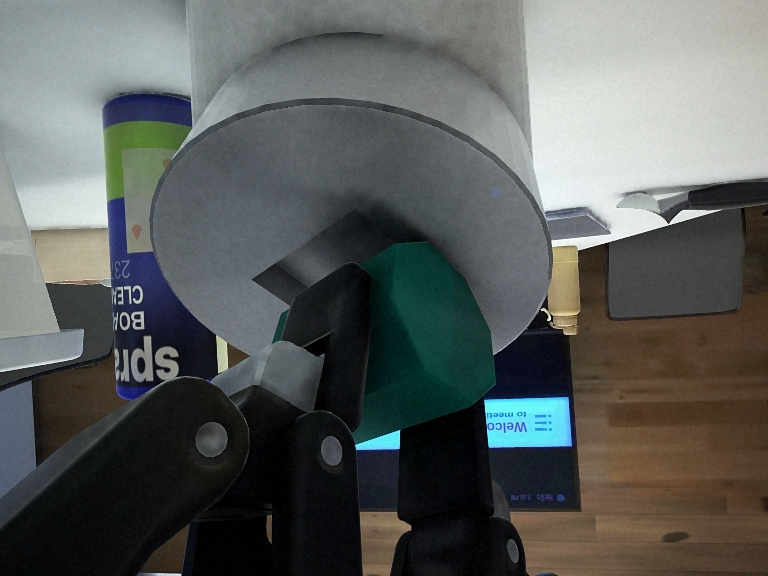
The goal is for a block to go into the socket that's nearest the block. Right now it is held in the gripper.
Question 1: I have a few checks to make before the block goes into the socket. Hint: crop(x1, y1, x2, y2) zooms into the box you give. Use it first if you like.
crop(200, 30, 640, 470)
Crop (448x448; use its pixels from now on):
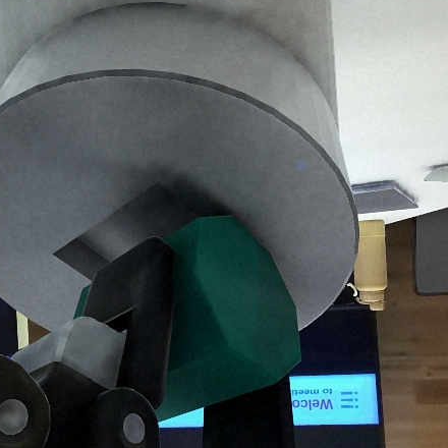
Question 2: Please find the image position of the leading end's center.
(191, 266)
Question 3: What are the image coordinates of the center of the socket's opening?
(152, 261)
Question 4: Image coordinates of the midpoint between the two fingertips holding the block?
(196, 305)
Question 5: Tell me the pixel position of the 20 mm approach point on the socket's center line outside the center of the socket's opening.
(143, 320)
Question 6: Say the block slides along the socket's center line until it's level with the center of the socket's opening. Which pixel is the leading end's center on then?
(192, 260)
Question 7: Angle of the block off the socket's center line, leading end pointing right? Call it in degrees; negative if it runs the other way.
1
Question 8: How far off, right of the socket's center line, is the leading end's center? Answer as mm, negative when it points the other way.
10.8
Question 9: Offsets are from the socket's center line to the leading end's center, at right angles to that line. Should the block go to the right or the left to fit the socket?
It should go to the left.
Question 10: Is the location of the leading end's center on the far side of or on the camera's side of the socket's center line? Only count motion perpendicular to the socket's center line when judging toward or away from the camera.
camera's side
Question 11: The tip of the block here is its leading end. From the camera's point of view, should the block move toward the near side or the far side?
Toward the far side.
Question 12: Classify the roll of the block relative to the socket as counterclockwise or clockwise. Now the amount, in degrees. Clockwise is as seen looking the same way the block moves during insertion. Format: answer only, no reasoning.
counterclockwise, 1°
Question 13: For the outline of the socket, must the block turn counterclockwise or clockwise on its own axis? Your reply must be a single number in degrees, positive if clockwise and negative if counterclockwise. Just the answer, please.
1
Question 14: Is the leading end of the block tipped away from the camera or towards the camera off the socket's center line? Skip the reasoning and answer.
away
